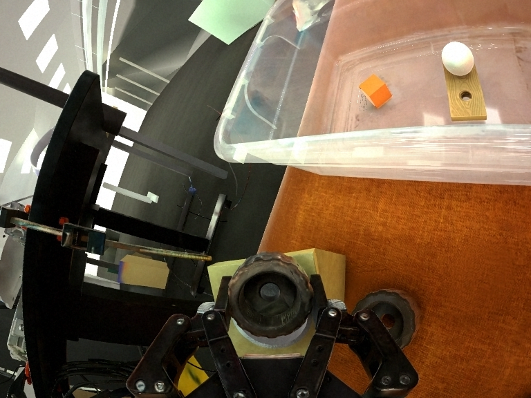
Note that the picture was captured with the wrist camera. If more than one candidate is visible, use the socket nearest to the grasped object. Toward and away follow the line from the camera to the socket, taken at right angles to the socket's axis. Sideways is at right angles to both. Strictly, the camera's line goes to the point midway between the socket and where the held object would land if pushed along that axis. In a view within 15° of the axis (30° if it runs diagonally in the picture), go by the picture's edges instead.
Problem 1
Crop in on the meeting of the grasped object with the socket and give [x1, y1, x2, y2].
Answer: [160, 168, 390, 398]
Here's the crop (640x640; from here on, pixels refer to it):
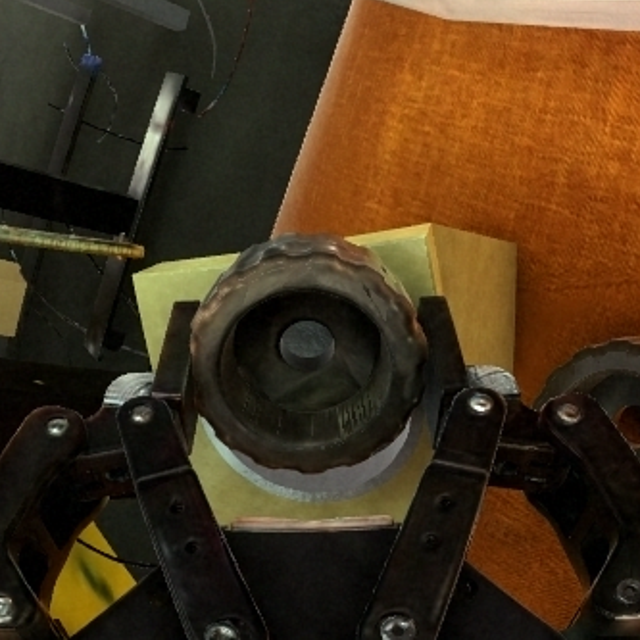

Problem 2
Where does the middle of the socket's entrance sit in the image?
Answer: (305, 405)

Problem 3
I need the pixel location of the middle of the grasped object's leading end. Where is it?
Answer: (307, 333)

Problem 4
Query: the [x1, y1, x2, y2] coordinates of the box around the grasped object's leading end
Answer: [202, 232, 412, 426]

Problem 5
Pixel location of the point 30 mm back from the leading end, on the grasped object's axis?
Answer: (305, 372)

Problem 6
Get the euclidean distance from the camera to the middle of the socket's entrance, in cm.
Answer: 20.8 cm

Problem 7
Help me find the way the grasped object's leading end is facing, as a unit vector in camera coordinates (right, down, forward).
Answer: [0.04, 0.06, 1.00]

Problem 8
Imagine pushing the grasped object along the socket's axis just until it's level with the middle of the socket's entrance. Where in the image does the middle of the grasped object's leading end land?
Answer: (314, 325)

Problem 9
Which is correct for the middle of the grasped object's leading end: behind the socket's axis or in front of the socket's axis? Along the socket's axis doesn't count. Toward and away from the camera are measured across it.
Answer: In front

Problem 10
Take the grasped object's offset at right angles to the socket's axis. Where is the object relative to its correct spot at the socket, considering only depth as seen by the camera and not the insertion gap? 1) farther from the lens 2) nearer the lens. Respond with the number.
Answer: 2

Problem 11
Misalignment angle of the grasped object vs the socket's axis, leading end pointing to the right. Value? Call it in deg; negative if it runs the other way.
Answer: -11

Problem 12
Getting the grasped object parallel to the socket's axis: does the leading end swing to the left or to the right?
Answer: Right

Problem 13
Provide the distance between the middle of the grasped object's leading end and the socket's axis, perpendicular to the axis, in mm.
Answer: 26.8 mm
